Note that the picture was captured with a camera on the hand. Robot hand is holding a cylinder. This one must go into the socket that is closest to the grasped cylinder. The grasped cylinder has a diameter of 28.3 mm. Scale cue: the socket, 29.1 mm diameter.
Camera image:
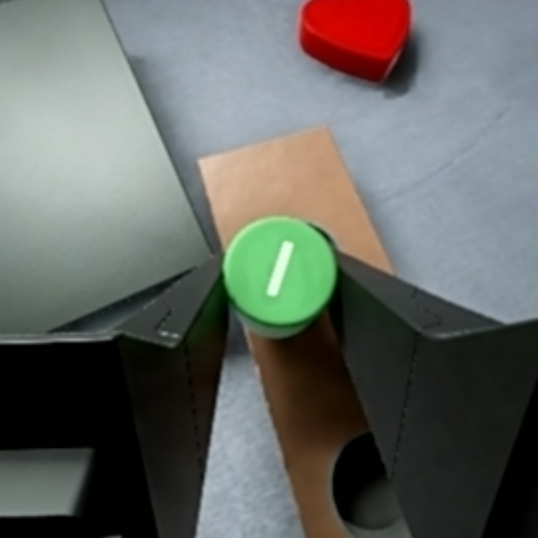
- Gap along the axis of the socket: 9.0 mm
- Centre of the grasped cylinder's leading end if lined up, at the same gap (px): [302, 251]
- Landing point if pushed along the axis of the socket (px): [273, 298]
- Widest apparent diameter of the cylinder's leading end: 90 px
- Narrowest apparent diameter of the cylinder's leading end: 87 px
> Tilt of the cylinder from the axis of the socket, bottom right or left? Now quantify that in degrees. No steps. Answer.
0°
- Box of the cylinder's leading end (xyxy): [230, 250, 319, 338]
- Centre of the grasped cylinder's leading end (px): [274, 292]
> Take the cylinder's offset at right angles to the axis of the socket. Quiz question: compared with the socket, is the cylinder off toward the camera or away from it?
Toward it
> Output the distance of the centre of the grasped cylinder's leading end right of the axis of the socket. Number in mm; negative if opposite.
-4.8
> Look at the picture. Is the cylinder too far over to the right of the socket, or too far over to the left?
left
